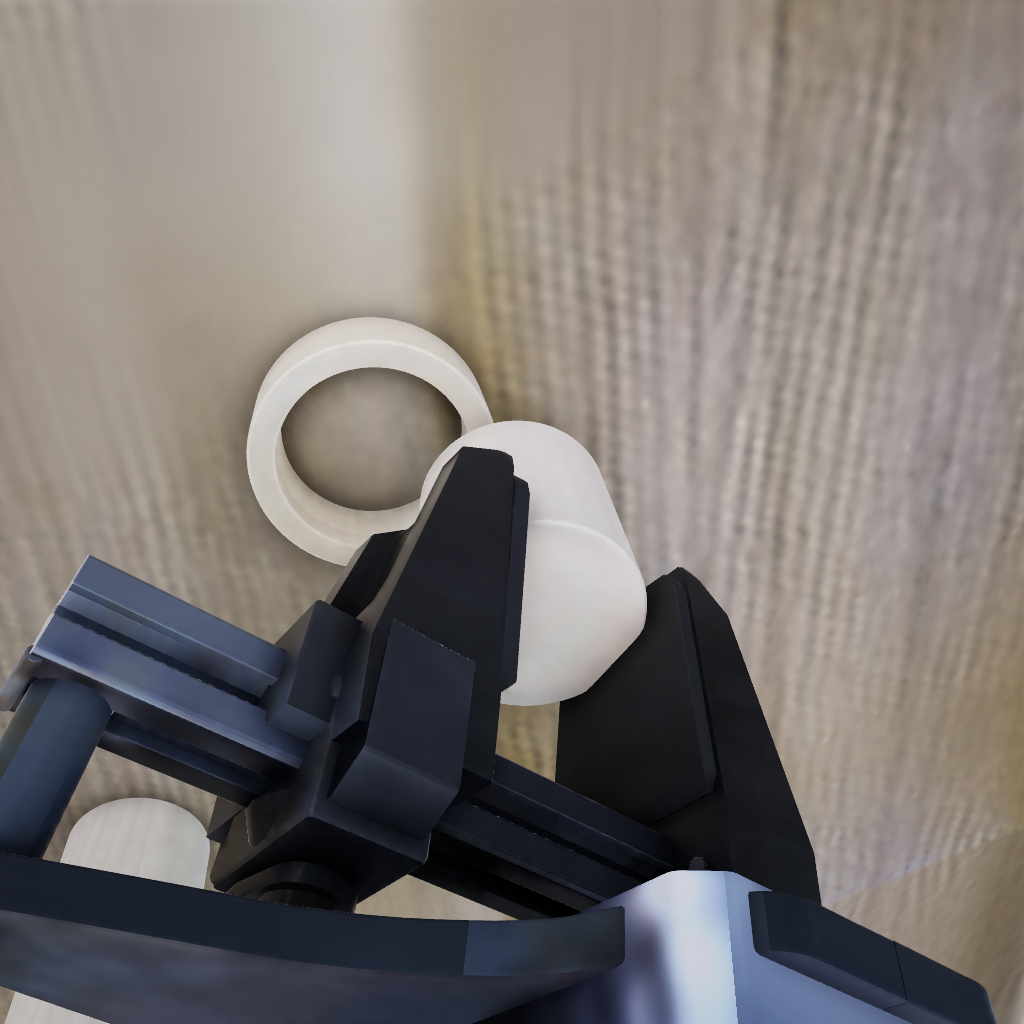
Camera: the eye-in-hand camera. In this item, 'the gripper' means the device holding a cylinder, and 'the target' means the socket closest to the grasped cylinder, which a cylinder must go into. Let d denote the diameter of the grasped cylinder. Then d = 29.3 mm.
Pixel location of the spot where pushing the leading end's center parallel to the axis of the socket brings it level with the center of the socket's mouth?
x=498, y=467
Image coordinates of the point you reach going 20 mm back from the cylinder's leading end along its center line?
x=527, y=574
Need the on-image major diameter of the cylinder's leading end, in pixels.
186
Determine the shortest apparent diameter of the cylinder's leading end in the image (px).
162
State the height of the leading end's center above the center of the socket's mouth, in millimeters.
15.1
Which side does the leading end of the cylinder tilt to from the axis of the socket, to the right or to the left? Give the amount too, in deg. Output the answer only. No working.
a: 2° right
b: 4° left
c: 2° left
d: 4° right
d
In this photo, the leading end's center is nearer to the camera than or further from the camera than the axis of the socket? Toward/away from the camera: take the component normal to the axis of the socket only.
further
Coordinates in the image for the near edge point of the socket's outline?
x=350, y=370
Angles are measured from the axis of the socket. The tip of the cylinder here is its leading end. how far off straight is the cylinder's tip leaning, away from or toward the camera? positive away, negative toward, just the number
-2°
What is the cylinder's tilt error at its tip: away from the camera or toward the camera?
The tip is off by 2° toward the camera.
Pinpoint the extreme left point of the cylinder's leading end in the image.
x=421, y=523
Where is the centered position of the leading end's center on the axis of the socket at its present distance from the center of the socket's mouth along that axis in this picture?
x=378, y=501
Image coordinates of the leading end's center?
x=513, y=505
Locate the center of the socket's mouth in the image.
x=375, y=462
